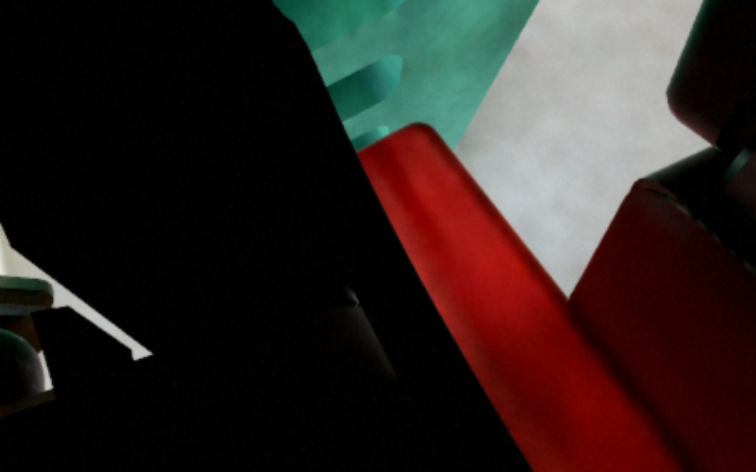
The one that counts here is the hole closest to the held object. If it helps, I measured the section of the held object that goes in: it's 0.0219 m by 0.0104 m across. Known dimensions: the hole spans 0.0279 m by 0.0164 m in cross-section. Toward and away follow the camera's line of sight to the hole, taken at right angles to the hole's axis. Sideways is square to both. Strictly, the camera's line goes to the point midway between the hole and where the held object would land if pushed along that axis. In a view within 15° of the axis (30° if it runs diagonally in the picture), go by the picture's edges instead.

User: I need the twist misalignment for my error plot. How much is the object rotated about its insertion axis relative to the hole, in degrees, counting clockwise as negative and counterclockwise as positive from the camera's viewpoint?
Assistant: 2°
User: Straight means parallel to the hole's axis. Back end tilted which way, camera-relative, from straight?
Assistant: Toward the camera.
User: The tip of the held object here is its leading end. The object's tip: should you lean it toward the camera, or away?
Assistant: toward
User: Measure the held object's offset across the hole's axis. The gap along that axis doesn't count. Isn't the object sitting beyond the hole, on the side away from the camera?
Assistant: No
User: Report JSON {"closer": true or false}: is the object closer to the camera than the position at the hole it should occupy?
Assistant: {"closer": true}
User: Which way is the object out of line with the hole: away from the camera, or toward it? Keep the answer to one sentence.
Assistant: It is out of line toward the camera.
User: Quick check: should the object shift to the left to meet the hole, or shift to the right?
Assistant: It should shift to the left.
